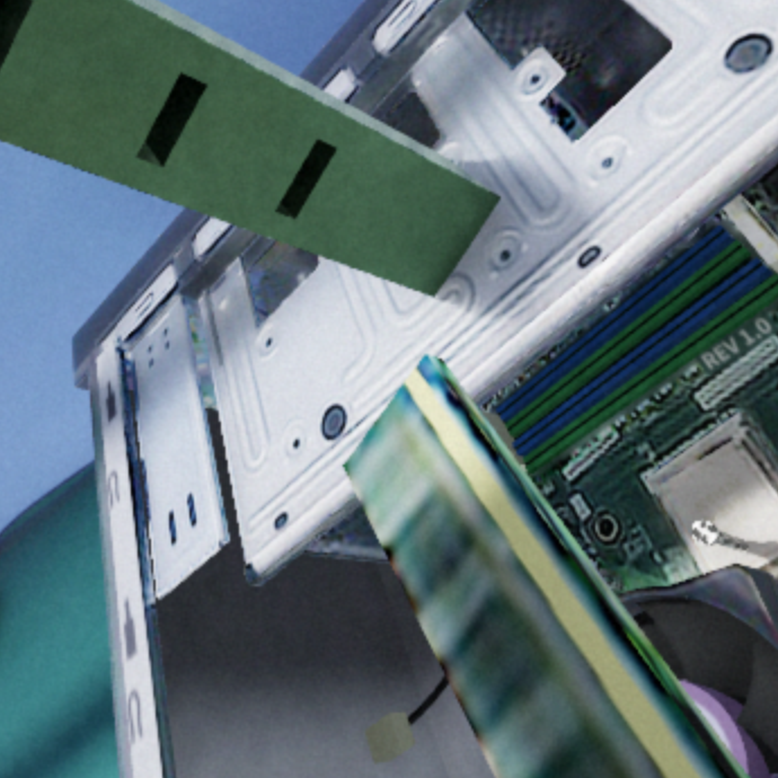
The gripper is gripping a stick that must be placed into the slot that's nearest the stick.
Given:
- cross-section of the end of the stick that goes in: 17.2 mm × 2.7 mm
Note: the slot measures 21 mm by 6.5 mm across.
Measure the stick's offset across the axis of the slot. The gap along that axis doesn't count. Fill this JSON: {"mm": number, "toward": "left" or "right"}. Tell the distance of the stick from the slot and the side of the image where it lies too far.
{"mm": 2.0, "toward": "left"}
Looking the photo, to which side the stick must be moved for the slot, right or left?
Right
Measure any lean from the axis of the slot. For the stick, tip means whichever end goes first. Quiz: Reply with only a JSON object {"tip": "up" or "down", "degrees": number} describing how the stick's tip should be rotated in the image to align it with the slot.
{"tip": "down", "degrees": 2}
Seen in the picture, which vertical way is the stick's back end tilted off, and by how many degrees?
Down, 2°
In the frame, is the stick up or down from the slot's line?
It's up from the line in the frame.
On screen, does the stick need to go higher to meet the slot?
No
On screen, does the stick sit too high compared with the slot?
Yes
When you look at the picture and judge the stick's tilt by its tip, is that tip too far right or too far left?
The tip is too far right.
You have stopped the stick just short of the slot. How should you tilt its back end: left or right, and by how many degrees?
Right, 4°
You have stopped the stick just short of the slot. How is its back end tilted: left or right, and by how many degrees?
Left, 4°
